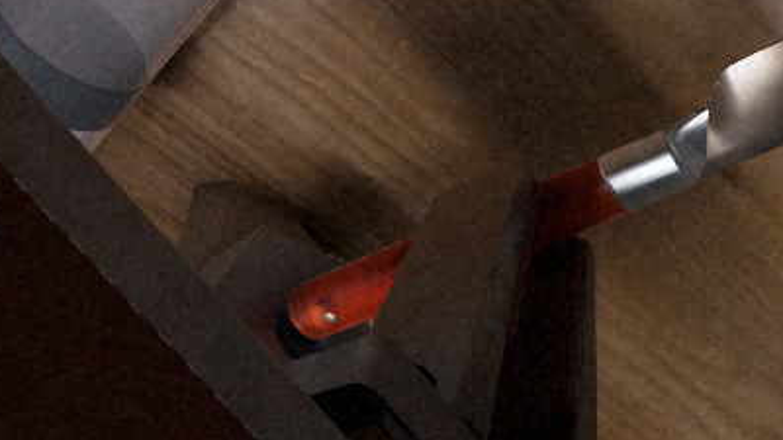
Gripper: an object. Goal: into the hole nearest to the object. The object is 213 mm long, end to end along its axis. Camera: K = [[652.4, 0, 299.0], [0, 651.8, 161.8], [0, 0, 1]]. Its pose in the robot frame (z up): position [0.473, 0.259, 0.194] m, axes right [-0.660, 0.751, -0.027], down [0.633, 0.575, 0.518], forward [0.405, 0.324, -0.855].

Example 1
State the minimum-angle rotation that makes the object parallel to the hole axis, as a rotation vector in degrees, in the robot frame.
[2, 6, 5]
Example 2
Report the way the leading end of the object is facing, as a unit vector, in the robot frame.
[0.97, -0.09, -0.24]
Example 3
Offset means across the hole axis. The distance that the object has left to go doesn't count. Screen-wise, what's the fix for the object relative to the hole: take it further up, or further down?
Take it further down on the screen.
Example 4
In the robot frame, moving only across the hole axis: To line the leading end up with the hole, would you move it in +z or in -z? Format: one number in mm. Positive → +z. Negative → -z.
+2.6
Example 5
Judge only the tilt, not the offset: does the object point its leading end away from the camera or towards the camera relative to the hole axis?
towards
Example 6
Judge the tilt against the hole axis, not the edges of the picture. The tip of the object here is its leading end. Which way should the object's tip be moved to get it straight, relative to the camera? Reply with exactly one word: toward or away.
away
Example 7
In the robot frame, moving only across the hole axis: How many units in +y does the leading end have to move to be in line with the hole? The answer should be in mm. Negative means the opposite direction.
+3.2
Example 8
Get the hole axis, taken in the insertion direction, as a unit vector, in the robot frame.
[0.94, 0.00, -0.35]
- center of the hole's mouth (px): (300, 333)
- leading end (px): (297, 317)
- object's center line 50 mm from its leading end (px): (458, 249)
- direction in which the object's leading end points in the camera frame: [-0.70, 0.43, 0.57]
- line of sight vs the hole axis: 41°
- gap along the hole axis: 1.5 mm
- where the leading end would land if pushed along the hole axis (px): (294, 318)
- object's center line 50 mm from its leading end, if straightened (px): (442, 257)
